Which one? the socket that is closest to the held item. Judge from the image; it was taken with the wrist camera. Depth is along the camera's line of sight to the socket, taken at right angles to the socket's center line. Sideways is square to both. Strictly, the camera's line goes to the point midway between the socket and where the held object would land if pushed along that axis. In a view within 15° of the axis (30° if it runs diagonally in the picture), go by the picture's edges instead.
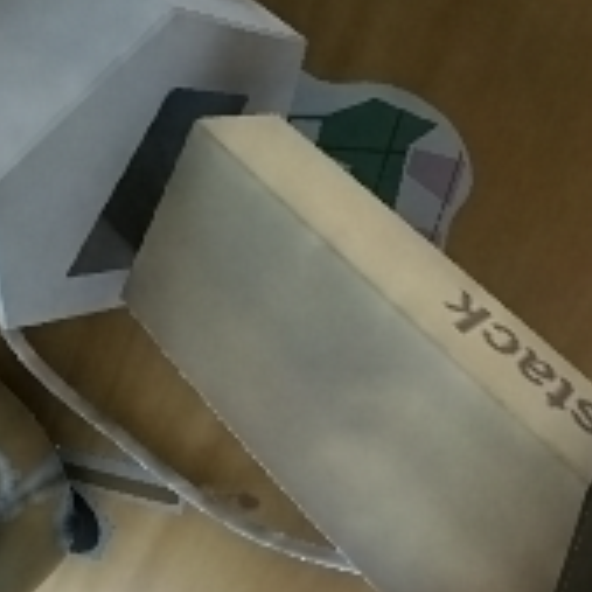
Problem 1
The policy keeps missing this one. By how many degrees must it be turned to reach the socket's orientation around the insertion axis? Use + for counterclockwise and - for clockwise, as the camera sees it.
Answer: -8°

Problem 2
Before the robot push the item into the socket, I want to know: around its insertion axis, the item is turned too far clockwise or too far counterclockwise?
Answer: Too far counterclockwise

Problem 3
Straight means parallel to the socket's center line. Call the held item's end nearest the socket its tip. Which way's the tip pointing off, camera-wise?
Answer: Away from the camera.

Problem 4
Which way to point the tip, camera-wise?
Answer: Toward the camera.

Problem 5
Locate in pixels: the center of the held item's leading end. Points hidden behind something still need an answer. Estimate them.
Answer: x=195, y=206

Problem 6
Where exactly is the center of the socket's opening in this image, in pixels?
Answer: x=157, y=187

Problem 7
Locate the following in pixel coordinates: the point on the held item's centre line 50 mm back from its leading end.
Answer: x=539, y=547

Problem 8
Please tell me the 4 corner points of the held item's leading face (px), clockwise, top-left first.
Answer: x=194, y=115, x=277, y=111, x=196, y=277, x=116, y=296

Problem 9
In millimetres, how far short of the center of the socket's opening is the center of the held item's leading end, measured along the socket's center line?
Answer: 4.9 mm

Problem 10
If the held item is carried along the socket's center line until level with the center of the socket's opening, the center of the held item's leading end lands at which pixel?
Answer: x=168, y=179

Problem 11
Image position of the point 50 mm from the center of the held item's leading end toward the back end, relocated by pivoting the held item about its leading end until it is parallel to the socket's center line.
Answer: x=538, y=539

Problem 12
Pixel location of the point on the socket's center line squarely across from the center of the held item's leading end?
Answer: x=184, y=215
